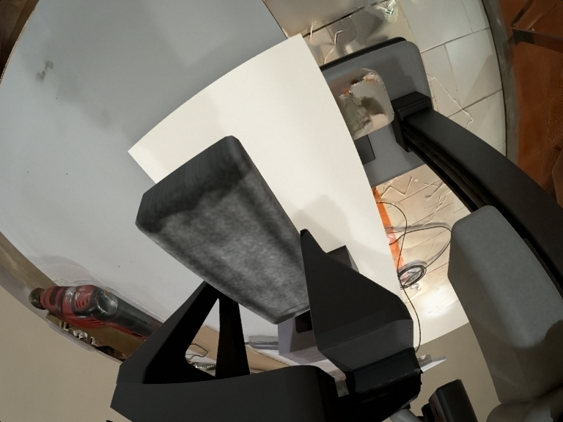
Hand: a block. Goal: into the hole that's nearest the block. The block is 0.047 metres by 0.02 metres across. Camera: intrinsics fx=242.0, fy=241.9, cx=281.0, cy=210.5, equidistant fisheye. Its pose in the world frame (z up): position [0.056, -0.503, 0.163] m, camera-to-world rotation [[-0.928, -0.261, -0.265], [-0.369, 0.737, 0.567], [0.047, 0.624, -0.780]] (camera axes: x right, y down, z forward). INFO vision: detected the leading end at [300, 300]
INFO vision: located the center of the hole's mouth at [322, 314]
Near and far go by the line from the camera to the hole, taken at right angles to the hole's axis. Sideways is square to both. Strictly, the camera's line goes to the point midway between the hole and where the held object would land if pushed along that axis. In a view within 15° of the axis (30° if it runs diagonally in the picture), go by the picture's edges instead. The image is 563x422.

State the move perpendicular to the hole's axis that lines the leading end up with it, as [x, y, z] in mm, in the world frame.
[-1.4, -1.8, -2.3]

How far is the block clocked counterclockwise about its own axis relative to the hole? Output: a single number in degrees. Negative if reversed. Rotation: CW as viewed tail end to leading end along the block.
12

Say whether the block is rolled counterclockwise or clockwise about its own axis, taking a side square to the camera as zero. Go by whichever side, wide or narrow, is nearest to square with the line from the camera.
Clockwise

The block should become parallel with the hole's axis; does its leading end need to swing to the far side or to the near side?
Near side

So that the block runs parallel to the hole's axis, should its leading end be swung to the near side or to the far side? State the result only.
Near side

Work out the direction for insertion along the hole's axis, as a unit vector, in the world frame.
[-0.78, 0.63, 0.00]

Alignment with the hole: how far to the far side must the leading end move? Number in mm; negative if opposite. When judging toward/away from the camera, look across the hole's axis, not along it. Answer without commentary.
0.7

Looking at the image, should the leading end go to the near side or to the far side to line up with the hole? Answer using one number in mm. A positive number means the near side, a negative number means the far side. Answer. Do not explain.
-0.7

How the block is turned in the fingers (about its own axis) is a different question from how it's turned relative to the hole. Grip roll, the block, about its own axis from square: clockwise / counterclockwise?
Counterclockwise

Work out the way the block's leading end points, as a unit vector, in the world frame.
[-0.72, 0.68, -0.11]

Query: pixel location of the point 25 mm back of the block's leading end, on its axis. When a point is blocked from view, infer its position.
[286, 287]

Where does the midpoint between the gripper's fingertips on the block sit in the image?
[264, 256]

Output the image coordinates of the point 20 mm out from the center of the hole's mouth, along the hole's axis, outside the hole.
[312, 305]

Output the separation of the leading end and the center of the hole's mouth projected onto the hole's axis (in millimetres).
34.5 mm

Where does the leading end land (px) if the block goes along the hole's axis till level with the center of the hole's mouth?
[319, 318]

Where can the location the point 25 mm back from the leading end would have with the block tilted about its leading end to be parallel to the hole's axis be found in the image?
[283, 284]
